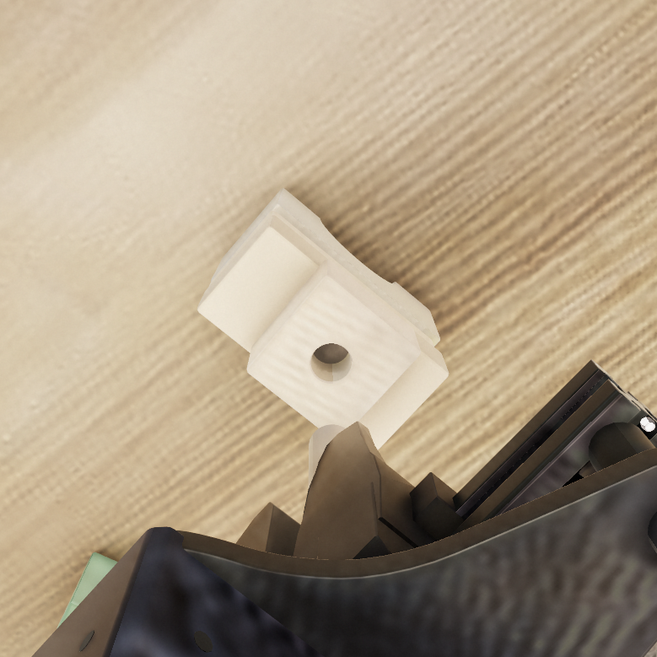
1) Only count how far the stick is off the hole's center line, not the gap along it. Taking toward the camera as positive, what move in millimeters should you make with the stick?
4.6 mm
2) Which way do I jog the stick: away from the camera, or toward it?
toward
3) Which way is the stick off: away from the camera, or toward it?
away
